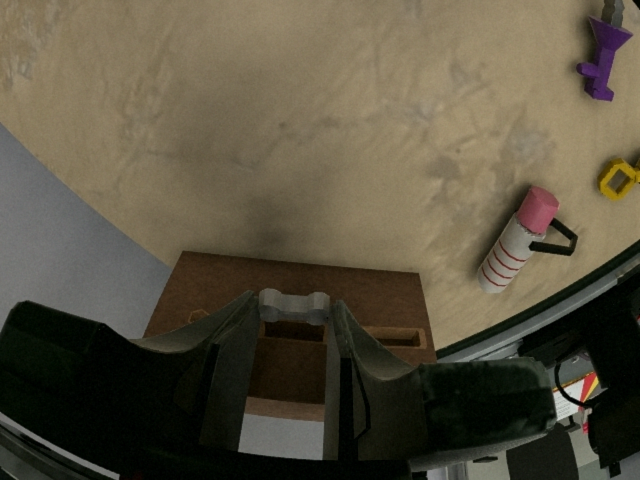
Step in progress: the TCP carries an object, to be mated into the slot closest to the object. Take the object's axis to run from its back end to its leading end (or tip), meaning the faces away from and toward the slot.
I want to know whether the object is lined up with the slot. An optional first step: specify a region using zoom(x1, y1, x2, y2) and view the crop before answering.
zoom(250, 240, 370, 360)
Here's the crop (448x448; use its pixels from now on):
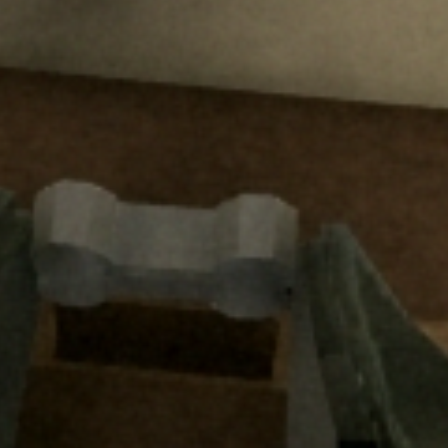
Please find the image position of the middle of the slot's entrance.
x=163, y=338
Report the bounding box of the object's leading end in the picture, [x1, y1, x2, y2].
[48, 238, 275, 322]
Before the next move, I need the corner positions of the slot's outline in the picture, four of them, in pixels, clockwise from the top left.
x=54, y=294, x=280, y=317, x=277, y=381, x=41, y=358
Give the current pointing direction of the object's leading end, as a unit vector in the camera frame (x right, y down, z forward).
[-0.08, 0.62, 0.78]
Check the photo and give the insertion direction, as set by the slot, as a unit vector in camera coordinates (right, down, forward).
[-0.08, 0.75, 0.66]
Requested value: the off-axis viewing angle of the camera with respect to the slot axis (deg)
32
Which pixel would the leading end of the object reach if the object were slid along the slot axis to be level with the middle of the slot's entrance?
x=162, y=340
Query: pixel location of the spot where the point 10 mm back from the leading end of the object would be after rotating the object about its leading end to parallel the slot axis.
x=165, y=235
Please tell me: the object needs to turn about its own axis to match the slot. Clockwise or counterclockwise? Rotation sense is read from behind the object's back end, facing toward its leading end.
Clockwise
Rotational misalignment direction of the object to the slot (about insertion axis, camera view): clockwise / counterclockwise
counterclockwise
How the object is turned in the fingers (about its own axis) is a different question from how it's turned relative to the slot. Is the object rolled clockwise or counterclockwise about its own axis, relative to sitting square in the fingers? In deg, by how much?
1° counterclockwise
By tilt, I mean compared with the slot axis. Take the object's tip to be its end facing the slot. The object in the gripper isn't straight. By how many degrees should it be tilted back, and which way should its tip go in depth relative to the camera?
10°, tip toward the camera
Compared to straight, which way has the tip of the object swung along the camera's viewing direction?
Away from the camera
